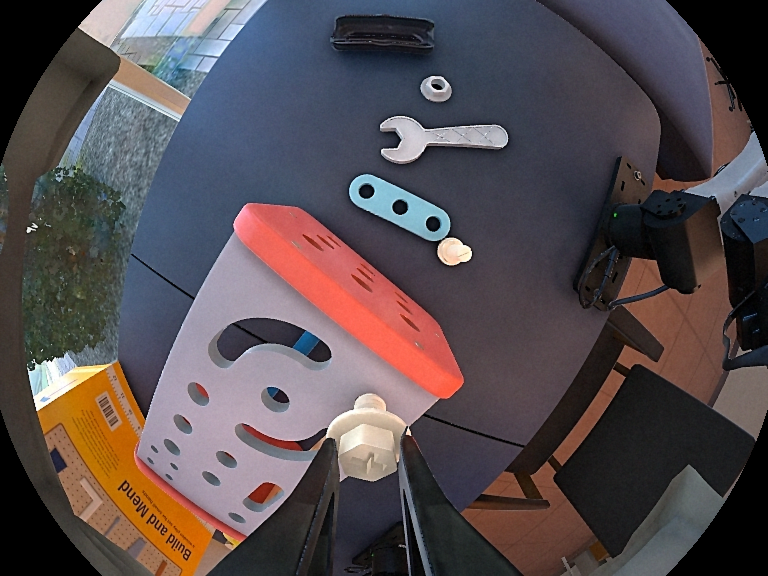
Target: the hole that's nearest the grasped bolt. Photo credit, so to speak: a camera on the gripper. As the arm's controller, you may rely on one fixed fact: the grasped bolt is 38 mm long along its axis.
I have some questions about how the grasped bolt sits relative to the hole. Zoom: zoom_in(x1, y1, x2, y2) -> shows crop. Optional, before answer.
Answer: zoom_in(280, 350, 420, 490)
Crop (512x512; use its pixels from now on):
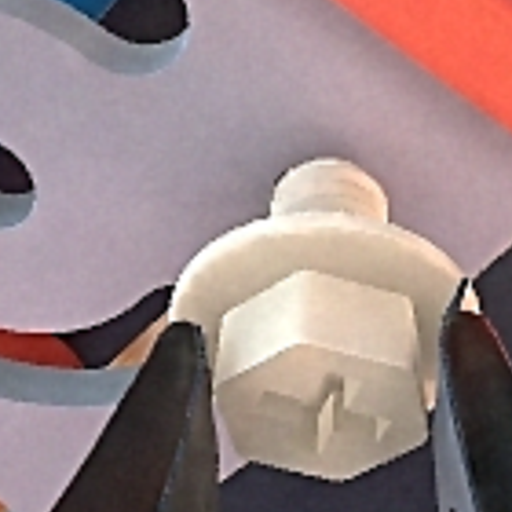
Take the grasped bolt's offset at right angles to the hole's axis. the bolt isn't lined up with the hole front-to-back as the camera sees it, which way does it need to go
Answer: back, away from the camera
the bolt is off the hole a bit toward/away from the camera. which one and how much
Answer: toward, 3.7 mm
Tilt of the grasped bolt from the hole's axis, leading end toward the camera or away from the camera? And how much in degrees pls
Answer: 3 degrees toward
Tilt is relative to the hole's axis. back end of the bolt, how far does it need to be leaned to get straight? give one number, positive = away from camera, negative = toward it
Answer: -3°
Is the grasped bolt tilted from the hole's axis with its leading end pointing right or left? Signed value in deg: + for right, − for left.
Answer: -1
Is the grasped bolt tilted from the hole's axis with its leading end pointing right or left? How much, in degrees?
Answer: 1 degree left
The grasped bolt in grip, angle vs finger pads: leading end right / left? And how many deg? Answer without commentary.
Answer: 0 degrees
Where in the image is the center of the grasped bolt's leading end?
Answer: [326, 195]
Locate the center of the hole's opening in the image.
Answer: [325, 210]
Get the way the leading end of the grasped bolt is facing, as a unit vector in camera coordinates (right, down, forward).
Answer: [-0.02, -0.22, 0.97]
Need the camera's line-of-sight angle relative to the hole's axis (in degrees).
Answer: 35
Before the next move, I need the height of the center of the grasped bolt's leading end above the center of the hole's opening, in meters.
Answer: 0.0020
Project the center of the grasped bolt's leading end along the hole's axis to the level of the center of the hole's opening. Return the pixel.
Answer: [327, 186]
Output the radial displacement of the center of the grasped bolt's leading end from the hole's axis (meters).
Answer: 0.0037
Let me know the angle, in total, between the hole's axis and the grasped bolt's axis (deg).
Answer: 3
